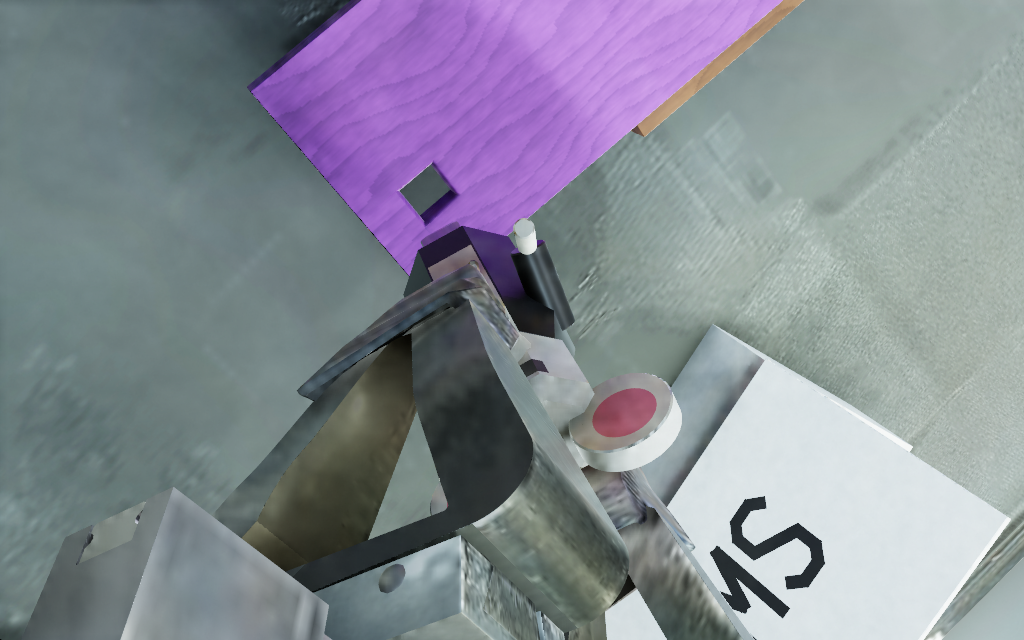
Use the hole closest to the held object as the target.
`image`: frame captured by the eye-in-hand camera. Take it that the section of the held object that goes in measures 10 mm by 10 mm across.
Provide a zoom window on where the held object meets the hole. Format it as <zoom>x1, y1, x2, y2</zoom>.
<zoom>290, 110, 460, 280</zoom>
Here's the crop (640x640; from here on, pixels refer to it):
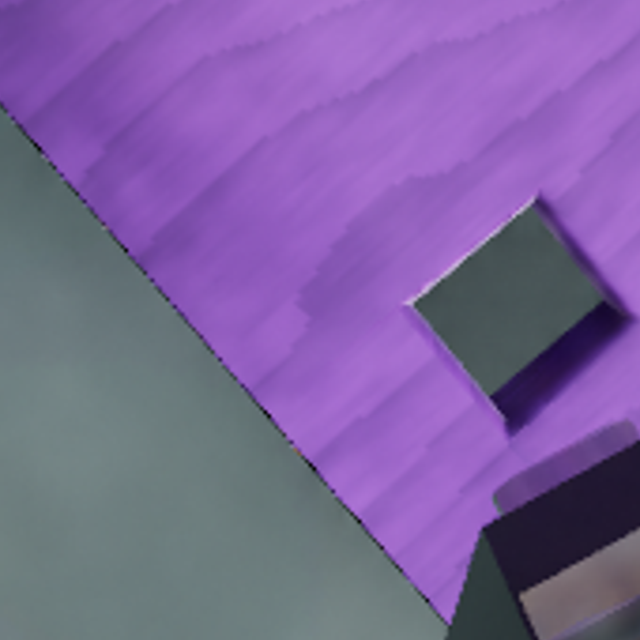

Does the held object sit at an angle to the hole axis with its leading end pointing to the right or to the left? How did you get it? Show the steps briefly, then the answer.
Leading end at [582, 493]
10 mm back along its center line: [614, 557]
If it were straight, that would be at [634, 543]
The difference has a component of 19.9 px to the left
At about 15.53 px/mm, that's 19.9 / 15.53 = 1.3 mm
Its rear end leans asin(1.3 / 10) = 7° that way, so its leading end points to the right
Answer: right

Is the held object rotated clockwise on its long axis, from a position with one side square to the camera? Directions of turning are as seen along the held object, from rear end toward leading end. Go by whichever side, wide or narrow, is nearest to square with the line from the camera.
no

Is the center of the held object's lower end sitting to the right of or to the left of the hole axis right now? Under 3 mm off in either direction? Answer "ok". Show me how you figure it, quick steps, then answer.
Leading end at [582, 493], hole at [524, 314]
Gap along the axis ≈ 24.0 mm
Pushed straight in, it lands at [471, 387]
Its miss has a component of 56.0 px to the left
Scale that way ≈ 13.95 px/mm
Offset = 56.0 / 13.95 = 4.0 mm
Answer: left

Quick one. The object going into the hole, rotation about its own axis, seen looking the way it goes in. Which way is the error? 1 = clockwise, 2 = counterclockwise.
1

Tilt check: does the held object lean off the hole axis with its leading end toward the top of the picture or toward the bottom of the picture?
up

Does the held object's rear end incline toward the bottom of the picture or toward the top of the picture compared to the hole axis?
down

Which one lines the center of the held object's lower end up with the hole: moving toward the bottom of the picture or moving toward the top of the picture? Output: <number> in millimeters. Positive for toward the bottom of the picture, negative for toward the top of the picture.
-4.8

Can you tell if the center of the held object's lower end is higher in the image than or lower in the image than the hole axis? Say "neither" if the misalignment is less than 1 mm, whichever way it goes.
lower

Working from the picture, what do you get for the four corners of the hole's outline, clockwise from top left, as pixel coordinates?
[409, 306], [541, 196], [636, 321], [508, 429]

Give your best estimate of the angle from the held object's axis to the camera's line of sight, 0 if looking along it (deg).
26

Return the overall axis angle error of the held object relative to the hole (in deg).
9
